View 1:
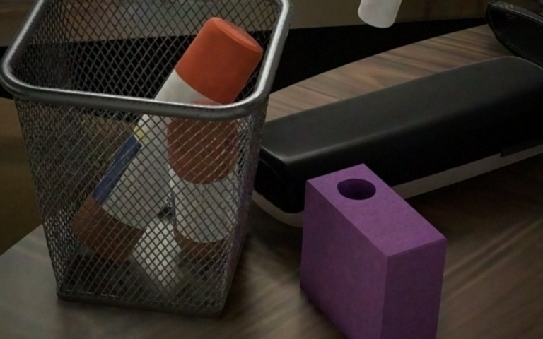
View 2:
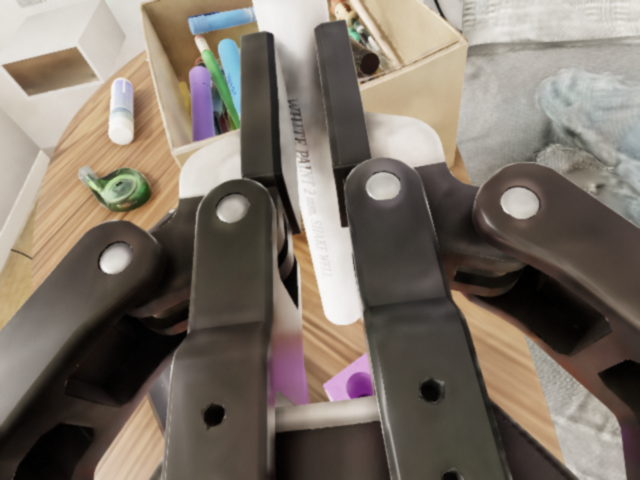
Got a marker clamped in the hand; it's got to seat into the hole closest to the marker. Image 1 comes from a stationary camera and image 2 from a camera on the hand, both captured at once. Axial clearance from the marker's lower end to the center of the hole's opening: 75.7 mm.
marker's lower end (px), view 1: [375, 18]
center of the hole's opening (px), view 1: [356, 188]
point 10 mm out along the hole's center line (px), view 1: [357, 167]
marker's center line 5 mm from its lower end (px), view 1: [379, 7]
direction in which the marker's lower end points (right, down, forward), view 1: [-0.25, 0.79, 0.55]
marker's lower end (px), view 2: [344, 310]
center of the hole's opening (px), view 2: [361, 387]
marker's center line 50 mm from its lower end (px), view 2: [323, 192]
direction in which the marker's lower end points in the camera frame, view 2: [0.15, 0.75, 0.64]
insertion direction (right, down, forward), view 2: [0.16, 0.59, 0.79]
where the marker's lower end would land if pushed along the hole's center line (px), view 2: [362, 383]
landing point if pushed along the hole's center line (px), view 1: [361, 190]

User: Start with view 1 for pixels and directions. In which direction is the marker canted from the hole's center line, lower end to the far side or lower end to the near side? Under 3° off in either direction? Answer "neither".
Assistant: neither

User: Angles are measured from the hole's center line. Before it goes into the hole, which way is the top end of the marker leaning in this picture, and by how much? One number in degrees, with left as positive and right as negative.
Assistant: -13°

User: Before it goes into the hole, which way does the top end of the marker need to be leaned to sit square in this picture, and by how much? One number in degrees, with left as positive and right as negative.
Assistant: 13°

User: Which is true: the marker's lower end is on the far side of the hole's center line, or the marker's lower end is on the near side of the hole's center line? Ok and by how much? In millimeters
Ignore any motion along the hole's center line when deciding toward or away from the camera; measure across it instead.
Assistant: near side, 0.6 mm

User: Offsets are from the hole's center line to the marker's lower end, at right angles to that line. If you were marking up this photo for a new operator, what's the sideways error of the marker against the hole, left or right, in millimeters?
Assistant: Right, 2.0 mm

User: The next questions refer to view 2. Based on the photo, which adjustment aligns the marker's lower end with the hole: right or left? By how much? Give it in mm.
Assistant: left, 1.0 mm
